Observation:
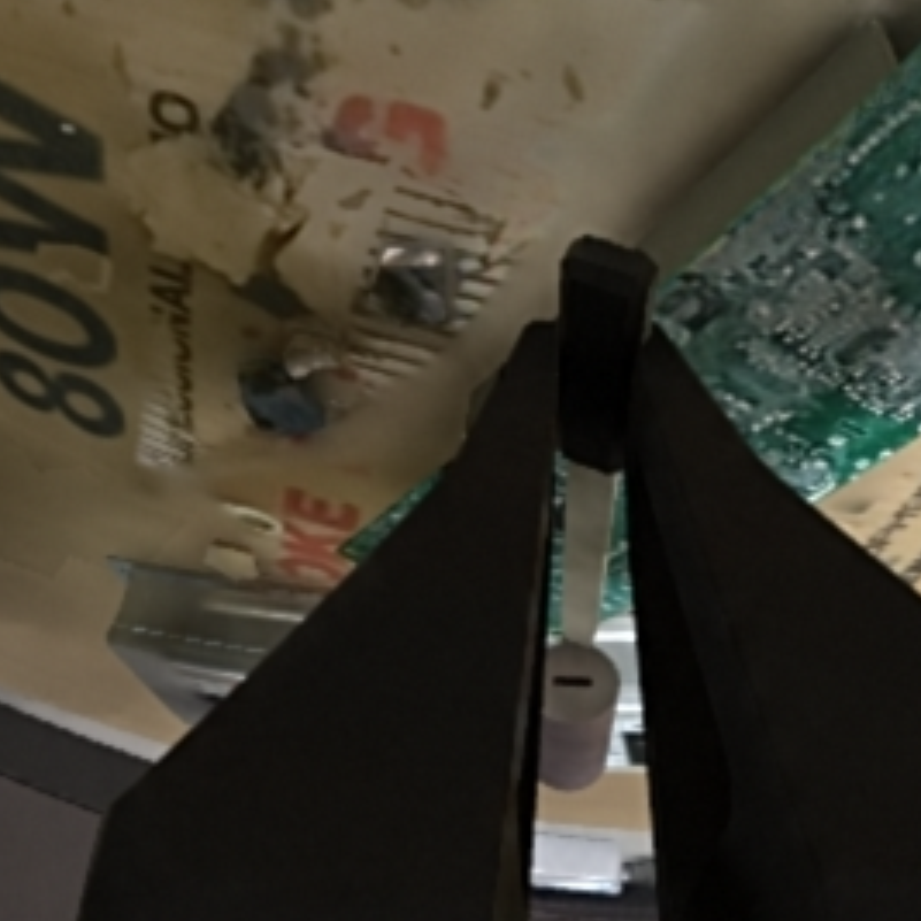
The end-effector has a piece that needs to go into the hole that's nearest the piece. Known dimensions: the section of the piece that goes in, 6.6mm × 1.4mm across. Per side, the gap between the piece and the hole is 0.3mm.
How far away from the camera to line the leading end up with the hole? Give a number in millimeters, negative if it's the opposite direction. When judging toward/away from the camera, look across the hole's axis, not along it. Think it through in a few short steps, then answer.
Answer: Leading end at x=577, y=642, hole at x=572, y=681
Gap along the axis ≈ 3.0 mm
Pushed straight in, it lands at x=577, y=648
Its miss has a component of 33.9 px further from the camera
Scale that way ≈ 4.64 px/mm
Offset = 33.9 / 4.64 = 7.3 mm
Final answer: -7.3
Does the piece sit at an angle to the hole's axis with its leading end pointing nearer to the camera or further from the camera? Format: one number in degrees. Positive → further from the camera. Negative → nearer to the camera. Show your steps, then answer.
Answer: Leading end at x=577, y=642
50 mm back along its center line: x=587, y=533
If it were straight, that would be at x=586, y=506
The difference has a component of 25.9 px nearer to the camera
At about 5.65 px/mm, that's 25.9 / 5.65 = 4.6 mm
Its back end leans asin(4.6 / 50) = 5° that way, so its leading end points further from the camera
Final answer: +5
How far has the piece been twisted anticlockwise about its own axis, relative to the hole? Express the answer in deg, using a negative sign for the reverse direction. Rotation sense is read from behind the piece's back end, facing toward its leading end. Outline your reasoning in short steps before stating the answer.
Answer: Across its leading end, its midline runs from x=564, y=636 to x=591, y=647
Matched to the hole, that would run from x=562, y=641 to x=592, y=642
So it's rolled about 20° clockwise
Final answer: -20
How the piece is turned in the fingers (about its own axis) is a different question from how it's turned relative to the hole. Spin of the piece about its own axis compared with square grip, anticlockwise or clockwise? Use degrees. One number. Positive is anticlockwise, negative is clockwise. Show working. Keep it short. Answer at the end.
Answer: Across its leading end, its midline runs from x=564, y=636 to x=591, y=647
Square in the fingers, that would run from x=562, y=642 to x=592, y=641
So it's rolled about 24° clockwise
Final answer: -24
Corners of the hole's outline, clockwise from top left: x=553, y=675, x=592, y=678, x=592, y=687, x=552, y=685
